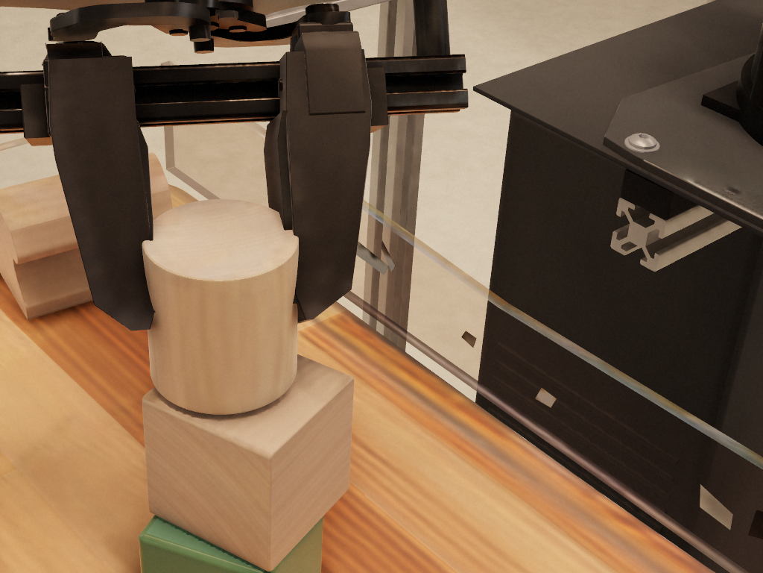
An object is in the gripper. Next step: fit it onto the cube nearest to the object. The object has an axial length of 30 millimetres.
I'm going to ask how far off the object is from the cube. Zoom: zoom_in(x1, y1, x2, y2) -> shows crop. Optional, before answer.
zoom_in(20, 150, 410, 540)
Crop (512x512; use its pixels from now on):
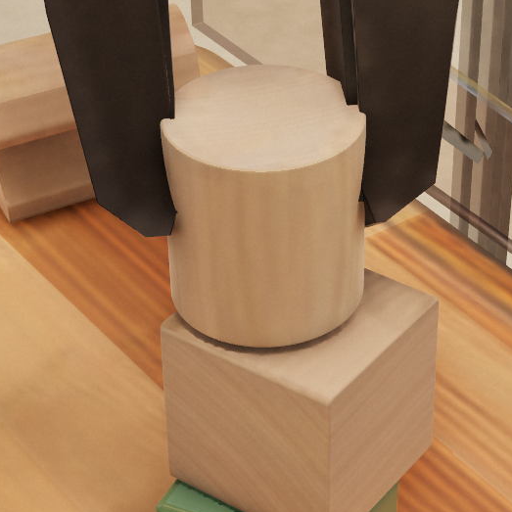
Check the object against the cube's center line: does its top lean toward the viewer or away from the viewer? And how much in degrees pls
0°
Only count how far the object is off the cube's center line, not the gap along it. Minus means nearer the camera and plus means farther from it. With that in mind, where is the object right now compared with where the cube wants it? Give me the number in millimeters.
+3.6 mm
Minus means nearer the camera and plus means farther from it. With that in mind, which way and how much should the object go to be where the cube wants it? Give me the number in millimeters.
-3.6 mm
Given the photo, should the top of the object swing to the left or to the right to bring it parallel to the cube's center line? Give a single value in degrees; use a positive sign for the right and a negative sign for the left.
0
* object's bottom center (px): [268, 288]
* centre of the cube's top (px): [302, 309]
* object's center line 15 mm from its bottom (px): [266, 204]
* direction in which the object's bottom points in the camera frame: [-0.05, 0.83, 0.55]
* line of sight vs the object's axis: 53°
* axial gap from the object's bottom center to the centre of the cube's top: 1.2 mm
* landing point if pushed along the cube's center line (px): [268, 294]
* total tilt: 1°
